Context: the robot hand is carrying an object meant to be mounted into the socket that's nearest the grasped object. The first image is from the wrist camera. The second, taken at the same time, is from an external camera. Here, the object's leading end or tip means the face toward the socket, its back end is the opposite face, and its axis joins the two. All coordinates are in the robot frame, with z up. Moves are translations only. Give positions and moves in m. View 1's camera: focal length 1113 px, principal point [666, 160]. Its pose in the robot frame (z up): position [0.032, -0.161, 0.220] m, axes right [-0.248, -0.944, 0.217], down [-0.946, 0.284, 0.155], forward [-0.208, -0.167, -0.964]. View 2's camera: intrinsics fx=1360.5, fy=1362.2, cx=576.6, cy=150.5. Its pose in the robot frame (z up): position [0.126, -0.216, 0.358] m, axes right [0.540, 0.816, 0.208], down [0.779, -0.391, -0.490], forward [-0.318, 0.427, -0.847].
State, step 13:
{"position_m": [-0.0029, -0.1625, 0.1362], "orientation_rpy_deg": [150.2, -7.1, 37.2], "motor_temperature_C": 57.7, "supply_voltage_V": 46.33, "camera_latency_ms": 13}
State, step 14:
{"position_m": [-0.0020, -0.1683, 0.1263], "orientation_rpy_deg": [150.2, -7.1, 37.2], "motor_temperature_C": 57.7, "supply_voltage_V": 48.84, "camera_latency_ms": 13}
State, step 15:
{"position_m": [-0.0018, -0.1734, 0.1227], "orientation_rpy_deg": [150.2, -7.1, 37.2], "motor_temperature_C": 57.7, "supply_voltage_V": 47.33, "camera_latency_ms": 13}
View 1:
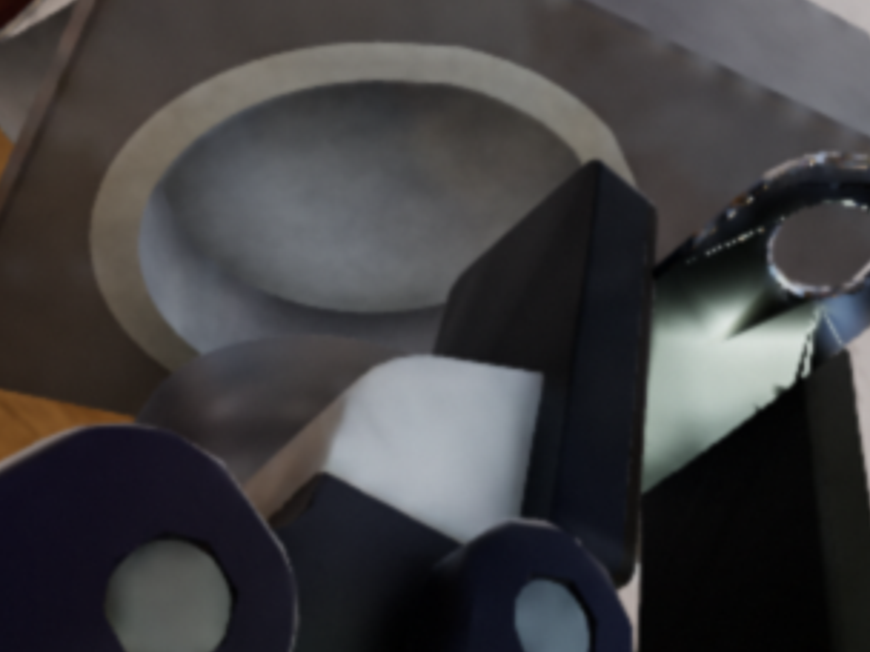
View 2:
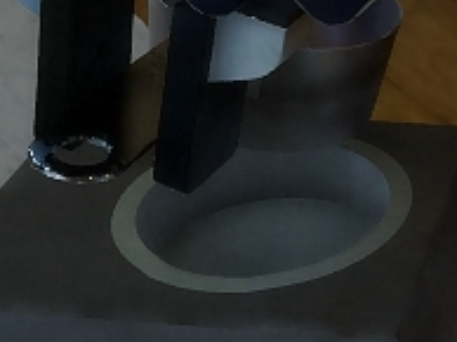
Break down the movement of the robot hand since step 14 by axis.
[0.0002, -0.0051, -0.0036]
